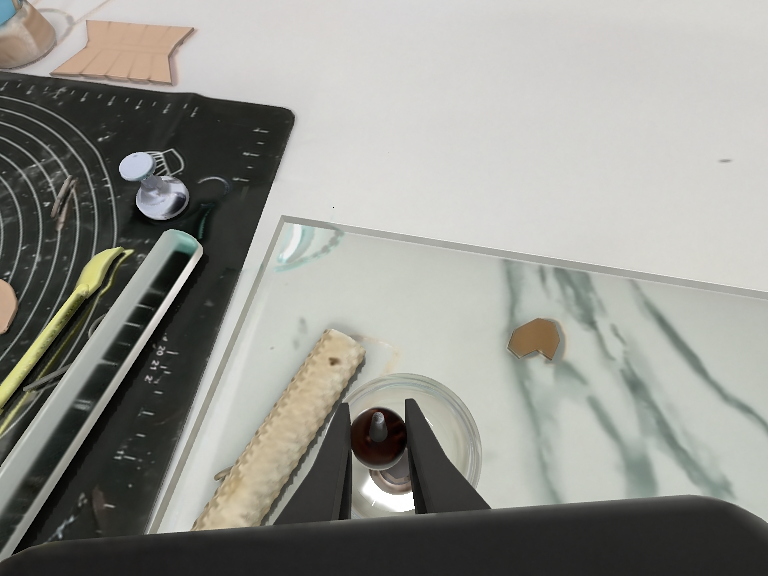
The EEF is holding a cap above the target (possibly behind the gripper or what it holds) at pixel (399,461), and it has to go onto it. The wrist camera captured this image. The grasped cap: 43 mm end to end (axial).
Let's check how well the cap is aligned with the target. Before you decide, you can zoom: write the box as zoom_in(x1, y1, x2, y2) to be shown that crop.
zoom_in(300, 380, 430, 510)
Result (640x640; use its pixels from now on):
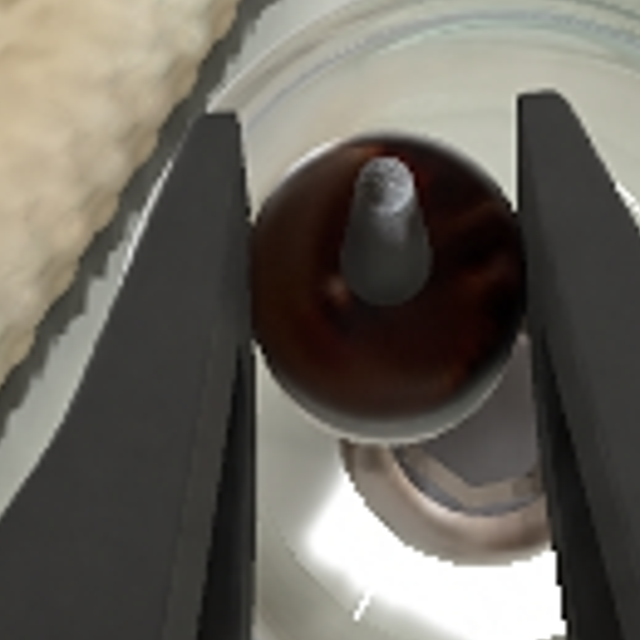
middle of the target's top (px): (488, 402)
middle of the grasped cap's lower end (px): (386, 305)
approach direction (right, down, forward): [0.01, 0.41, 0.91]
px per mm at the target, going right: 12.4
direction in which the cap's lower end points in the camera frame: [-0.01, 0.49, 0.87]
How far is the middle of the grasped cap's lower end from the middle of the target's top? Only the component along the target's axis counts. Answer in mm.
Hard to tell when looking along the axis: roughly 2 to 21 mm. A look from the side would settle it.
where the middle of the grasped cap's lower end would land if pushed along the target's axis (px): (389, 316)
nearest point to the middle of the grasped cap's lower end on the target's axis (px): (492, 396)
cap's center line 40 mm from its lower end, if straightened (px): (375, 252)
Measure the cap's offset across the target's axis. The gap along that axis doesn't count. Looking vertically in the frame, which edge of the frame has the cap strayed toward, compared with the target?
The top edge
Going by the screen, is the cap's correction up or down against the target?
The correction is down on the screen.
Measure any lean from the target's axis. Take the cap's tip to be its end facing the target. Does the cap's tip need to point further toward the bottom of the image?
No
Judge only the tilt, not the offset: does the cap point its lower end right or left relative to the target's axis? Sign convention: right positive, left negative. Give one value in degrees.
-1
